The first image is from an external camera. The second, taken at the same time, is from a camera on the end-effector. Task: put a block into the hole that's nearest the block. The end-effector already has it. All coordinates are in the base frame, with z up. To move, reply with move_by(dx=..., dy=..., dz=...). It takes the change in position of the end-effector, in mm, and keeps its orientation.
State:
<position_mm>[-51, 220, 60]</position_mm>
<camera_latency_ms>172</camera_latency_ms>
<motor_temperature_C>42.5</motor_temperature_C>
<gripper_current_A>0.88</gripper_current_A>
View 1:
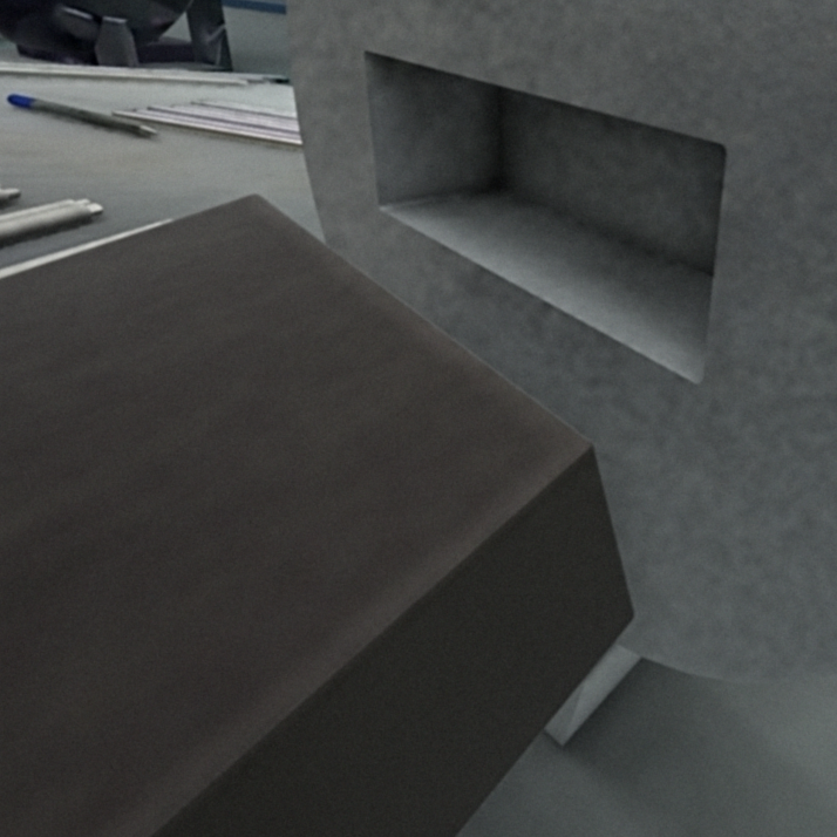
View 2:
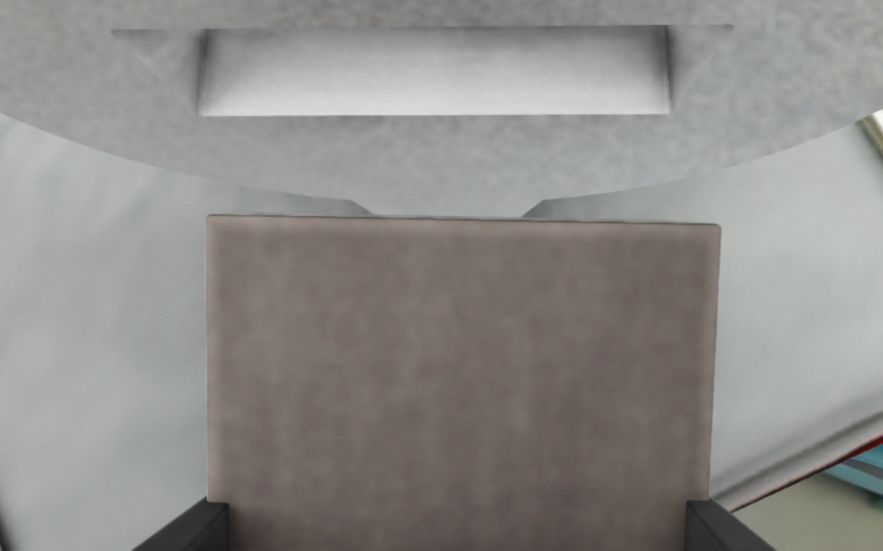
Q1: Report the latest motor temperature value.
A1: 42.5 C
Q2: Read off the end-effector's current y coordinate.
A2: 220
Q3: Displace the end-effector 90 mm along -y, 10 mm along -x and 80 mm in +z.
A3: move_by(dx=-10, dy=-90, dz=80)
